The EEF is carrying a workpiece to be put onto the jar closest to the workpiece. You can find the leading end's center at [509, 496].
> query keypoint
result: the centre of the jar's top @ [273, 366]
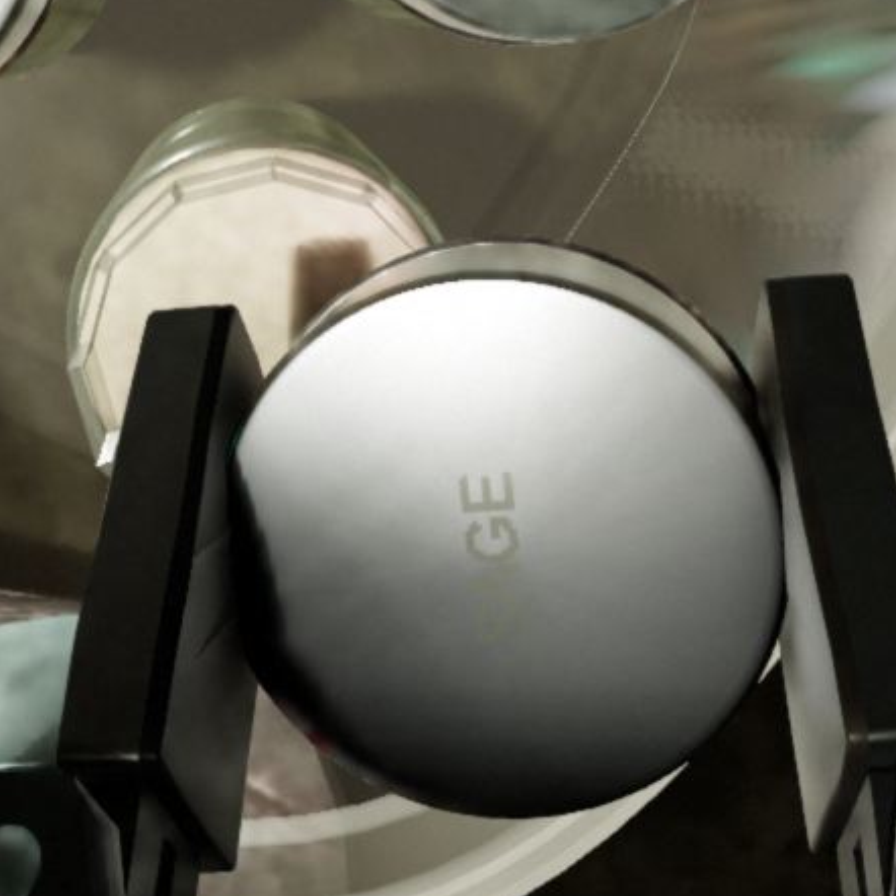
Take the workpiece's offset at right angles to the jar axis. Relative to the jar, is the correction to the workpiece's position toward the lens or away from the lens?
Toward the lens

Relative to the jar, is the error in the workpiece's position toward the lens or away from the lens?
Away from the lens

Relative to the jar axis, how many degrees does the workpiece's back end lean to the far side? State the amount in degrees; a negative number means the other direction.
-6

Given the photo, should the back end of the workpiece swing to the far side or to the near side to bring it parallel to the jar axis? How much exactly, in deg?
far side, 6 degrees

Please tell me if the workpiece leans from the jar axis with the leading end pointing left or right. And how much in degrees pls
right, 15 degrees

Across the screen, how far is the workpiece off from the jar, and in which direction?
15.6 mm to the right

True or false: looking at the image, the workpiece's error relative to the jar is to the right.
True

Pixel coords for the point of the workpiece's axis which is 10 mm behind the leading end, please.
[499, 538]

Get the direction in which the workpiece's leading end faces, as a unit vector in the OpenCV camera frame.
[0.12, -0.19, 0.97]

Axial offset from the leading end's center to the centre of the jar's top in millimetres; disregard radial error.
Hard to tell from nearly end-on: about 10 to 24 mm. A side view would settle it.

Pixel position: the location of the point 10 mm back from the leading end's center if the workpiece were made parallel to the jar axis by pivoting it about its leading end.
[534, 539]

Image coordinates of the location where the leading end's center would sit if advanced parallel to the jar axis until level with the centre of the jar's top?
[473, 432]
